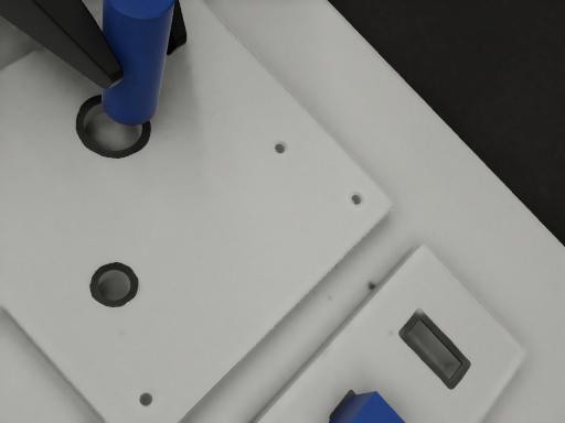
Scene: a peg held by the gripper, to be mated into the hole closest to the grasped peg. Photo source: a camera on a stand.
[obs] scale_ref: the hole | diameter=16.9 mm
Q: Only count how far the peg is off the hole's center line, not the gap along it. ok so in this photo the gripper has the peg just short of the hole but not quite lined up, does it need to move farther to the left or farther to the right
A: farther to the left
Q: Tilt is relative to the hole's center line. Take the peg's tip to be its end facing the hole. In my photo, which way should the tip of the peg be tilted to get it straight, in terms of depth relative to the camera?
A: Away from the camera
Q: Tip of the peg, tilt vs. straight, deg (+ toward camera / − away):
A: 2°
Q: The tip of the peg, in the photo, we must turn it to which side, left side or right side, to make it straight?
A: left
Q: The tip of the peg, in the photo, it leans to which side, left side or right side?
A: right
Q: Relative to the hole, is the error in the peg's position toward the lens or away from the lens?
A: Away from the lens
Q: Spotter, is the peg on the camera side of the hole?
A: No
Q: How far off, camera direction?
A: 5 mm too far from the camera.
